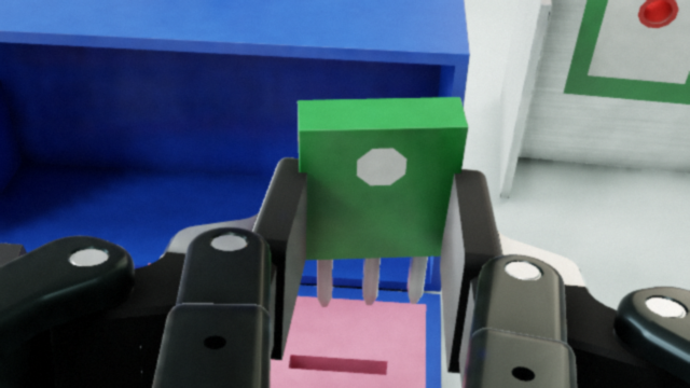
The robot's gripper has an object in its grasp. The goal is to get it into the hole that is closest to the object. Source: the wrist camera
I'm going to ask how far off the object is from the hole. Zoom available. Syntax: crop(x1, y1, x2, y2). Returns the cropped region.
crop(230, 8, 610, 388)
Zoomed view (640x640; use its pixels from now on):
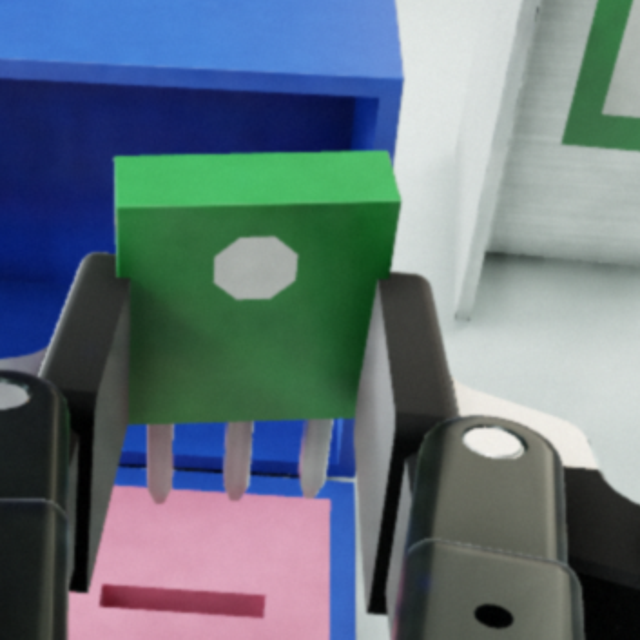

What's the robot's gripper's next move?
Swing the object's top 3° nearer to the camera, pivoting on its bottom. Twist it 8° clockwise, as seen from its top. Shift the object 6.9 mm to the left and 2.6 mm further from the camera. Then push it straight in.

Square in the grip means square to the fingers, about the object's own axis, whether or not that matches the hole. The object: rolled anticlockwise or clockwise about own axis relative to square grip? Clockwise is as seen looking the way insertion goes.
anticlockwise

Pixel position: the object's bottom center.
(234, 498)

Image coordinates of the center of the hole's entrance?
(182, 601)

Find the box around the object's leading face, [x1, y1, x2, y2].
[152, 490, 316, 507]

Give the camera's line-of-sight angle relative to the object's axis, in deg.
39

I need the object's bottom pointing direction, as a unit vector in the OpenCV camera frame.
[-0.02, 0.72, 0.69]

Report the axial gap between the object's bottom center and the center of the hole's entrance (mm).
29.8

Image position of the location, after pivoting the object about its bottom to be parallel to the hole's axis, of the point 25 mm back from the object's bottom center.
(240, 374)

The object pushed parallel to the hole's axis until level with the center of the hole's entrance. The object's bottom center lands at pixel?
(228, 617)

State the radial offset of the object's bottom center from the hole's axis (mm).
7.4
